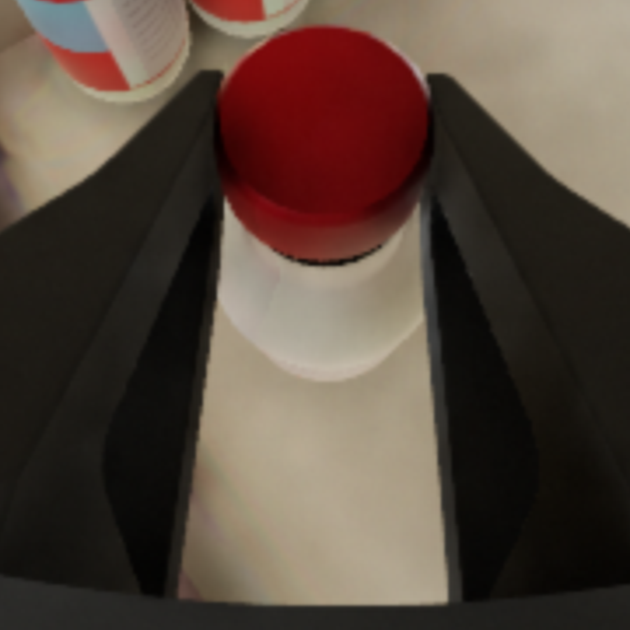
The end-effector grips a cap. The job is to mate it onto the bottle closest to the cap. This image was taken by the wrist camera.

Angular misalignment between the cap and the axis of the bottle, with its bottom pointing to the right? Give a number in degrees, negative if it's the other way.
-1

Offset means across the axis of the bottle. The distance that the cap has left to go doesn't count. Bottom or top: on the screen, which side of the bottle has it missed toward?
top

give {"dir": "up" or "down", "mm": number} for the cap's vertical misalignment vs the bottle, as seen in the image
{"dir": "up", "mm": 2}

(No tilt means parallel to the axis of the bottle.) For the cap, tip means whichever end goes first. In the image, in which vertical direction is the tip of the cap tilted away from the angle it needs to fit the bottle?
Down
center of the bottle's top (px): (325, 183)
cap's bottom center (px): (323, 161)
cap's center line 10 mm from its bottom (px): (323, 131)
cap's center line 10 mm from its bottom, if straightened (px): (322, 138)
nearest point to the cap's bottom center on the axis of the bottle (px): (325, 178)
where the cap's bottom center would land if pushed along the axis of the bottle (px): (323, 167)
